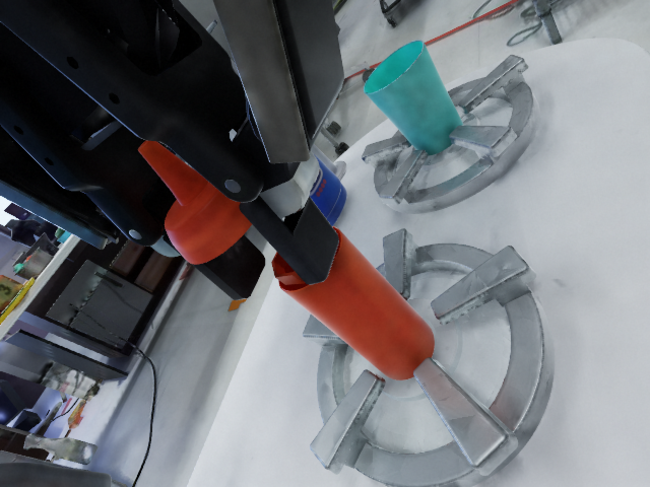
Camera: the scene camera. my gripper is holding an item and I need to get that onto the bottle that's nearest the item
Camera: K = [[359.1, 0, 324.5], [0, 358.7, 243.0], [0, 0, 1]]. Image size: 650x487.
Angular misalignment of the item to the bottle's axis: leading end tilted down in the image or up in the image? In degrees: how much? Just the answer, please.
Down, 3°

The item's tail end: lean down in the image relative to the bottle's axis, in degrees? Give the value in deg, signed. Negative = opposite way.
-3

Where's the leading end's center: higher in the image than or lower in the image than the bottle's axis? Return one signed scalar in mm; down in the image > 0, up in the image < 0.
7.8

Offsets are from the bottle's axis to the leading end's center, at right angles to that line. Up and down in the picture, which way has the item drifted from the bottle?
Down

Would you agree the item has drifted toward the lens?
Yes

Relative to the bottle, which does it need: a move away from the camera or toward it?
away

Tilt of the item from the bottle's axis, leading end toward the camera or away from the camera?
Away

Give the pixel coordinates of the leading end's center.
(226, 220)

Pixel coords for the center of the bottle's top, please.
(296, 247)

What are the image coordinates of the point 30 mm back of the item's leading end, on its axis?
(147, 153)

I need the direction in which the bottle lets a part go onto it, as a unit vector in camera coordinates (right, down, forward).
[0.65, 0.56, 0.51]

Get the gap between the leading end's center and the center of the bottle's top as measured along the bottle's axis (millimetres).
33.3 mm

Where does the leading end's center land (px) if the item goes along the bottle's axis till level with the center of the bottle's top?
(297, 273)

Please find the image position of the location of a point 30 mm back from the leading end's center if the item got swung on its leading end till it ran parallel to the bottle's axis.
(142, 157)
